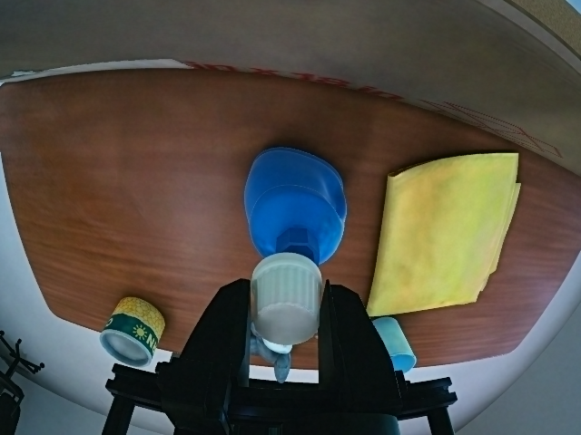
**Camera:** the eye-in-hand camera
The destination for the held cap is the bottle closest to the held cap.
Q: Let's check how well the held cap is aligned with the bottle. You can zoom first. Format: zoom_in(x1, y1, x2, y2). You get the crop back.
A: zoom_in(180, 170, 350, 340)
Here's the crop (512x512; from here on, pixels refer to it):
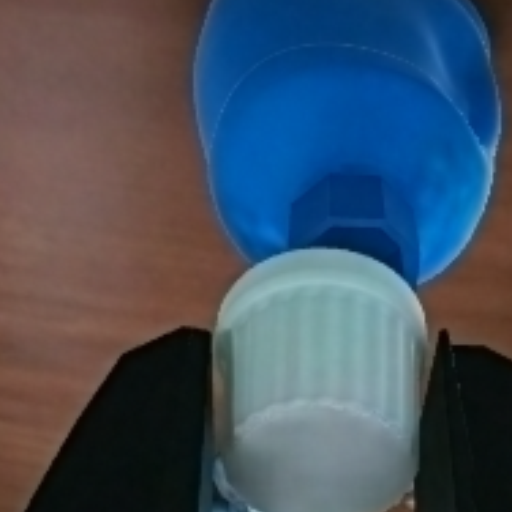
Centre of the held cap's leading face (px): (321, 330)
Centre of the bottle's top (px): (352, 274)
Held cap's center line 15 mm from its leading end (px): (320, 414)
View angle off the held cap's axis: 39 degrees
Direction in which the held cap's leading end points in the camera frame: [0.00, -0.45, 0.89]
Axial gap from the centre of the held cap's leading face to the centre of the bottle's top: 18.3 mm
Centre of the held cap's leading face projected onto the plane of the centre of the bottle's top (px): (322, 248)
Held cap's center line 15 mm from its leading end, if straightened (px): (320, 414)

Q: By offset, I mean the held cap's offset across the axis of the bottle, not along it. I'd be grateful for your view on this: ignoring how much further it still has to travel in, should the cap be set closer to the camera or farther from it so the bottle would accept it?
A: farther

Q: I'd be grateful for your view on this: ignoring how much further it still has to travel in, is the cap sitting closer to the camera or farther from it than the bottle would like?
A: closer

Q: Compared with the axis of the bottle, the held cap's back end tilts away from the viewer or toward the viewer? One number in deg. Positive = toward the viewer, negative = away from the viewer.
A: 0

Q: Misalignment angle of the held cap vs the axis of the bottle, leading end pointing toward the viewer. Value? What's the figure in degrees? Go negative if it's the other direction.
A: 0

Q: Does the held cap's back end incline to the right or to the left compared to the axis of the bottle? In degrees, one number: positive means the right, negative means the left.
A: 0

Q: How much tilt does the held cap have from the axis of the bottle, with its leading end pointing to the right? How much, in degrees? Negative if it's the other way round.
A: 0
